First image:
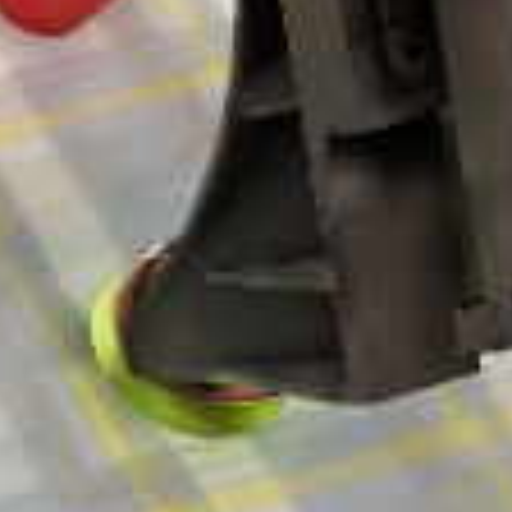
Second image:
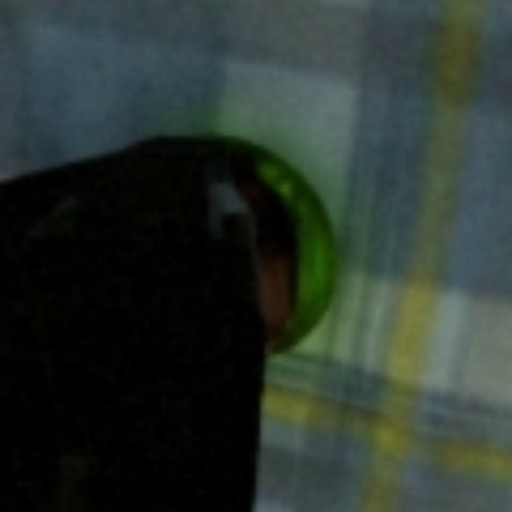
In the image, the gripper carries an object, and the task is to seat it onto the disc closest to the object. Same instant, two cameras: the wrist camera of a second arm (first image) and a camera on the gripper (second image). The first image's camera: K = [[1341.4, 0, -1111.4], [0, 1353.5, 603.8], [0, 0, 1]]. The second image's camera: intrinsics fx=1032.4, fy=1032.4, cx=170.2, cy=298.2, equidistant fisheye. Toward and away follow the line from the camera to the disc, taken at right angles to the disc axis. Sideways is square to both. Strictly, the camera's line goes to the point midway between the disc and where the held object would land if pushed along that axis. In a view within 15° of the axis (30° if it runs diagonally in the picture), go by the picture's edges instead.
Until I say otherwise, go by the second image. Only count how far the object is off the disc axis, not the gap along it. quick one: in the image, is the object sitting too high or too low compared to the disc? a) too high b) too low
a
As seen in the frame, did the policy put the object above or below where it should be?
Above
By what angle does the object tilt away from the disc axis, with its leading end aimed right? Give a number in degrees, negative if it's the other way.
-4
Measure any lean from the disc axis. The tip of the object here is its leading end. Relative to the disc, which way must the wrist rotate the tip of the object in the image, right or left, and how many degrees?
Right, 4 degrees
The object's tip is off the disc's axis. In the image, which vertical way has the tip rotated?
Up
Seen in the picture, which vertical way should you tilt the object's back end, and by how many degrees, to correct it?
Up, 10°
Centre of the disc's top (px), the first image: (201, 342)
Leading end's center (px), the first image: (216, 321)
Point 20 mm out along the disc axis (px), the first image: (281, 298)
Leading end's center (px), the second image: (187, 254)
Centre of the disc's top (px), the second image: (210, 257)
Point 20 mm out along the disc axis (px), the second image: (164, 291)
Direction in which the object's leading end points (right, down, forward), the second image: [0.36, -0.49, 0.80]
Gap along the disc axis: 5 mm
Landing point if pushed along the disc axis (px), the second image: (197, 247)
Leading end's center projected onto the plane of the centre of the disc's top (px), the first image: (199, 331)
